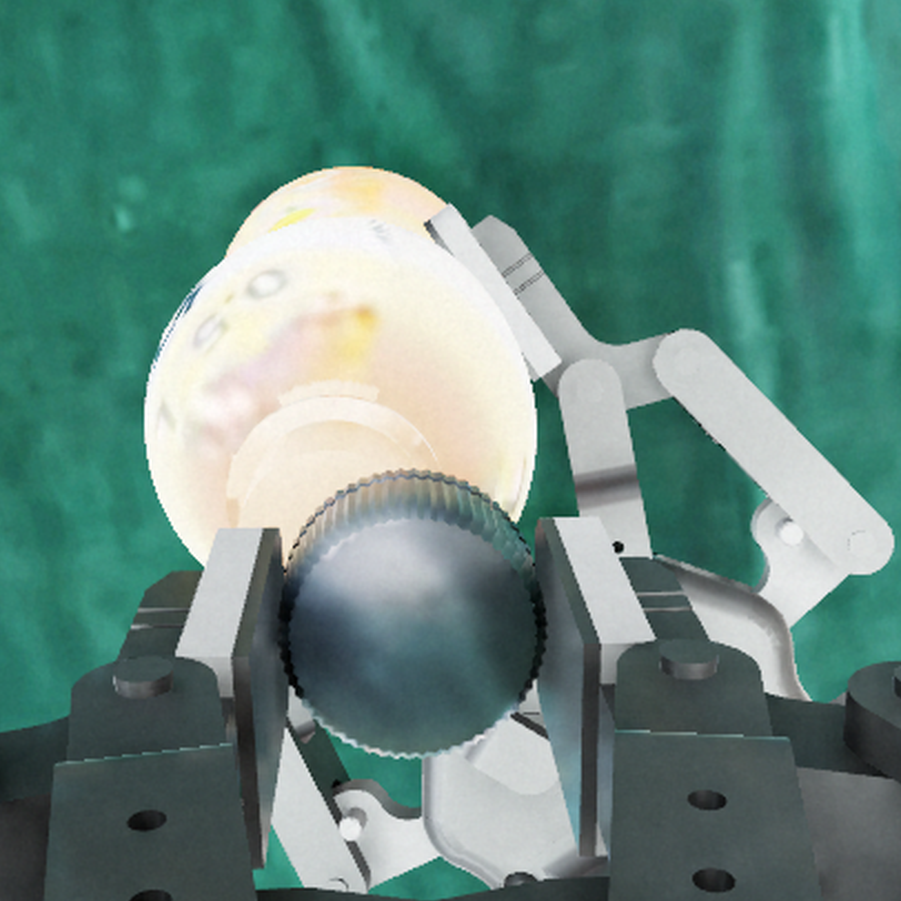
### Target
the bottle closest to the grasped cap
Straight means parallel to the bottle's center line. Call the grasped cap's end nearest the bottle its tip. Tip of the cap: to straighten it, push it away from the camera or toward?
Toward
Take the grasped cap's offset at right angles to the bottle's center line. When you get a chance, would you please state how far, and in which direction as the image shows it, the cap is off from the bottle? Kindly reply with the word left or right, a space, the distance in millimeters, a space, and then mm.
right 9.6 mm
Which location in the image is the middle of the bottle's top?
[332, 542]
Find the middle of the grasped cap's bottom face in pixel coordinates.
[409, 591]
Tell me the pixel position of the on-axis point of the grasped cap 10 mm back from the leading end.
[411, 618]
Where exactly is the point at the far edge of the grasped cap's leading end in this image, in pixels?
[406, 710]
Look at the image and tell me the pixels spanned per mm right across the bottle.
7.7
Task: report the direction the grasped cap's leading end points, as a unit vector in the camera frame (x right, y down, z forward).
[-0.04, -0.27, 0.96]
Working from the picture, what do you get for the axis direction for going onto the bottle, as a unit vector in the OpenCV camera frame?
[-0.03, -0.34, 0.94]
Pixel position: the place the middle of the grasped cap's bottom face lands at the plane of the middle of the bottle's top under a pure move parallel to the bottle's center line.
[407, 540]
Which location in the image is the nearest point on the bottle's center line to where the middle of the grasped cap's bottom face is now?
[328, 593]
